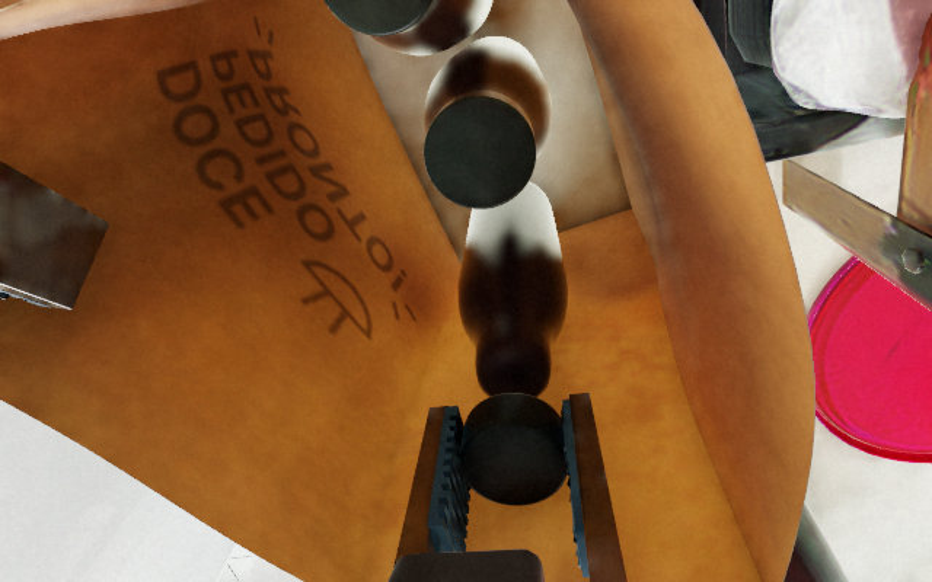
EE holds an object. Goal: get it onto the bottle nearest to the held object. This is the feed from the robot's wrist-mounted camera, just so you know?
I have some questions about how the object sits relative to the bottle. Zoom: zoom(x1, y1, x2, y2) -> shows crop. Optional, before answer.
zoom(420, 320, 600, 500)
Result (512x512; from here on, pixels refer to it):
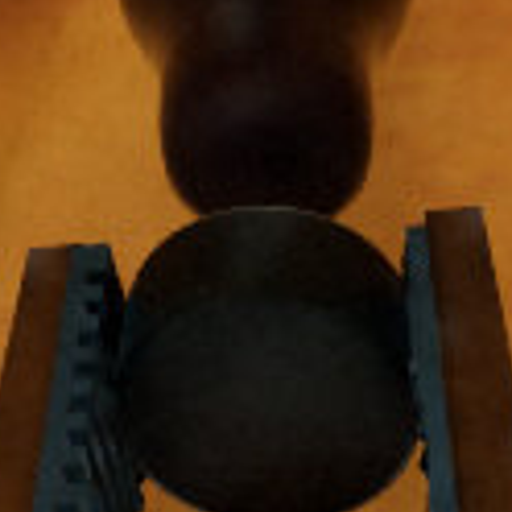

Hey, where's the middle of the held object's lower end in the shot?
(269, 320)

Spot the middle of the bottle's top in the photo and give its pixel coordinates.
(266, 172)

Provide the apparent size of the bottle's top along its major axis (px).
176 px

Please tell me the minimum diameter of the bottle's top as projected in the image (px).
143 px

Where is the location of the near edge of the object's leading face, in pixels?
(267, 202)

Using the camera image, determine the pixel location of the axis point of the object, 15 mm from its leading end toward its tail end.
(266, 420)

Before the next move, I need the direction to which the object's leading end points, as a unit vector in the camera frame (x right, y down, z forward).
[0.10, -0.44, 0.89]

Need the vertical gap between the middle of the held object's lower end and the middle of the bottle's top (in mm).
21 mm

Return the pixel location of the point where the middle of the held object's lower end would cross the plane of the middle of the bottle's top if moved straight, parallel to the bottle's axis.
(267, 202)

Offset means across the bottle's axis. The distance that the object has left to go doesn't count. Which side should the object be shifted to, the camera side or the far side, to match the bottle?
The camera side, 4 mm.

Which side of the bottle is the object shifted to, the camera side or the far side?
The far side, 4 mm.

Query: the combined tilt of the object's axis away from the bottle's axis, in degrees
2°
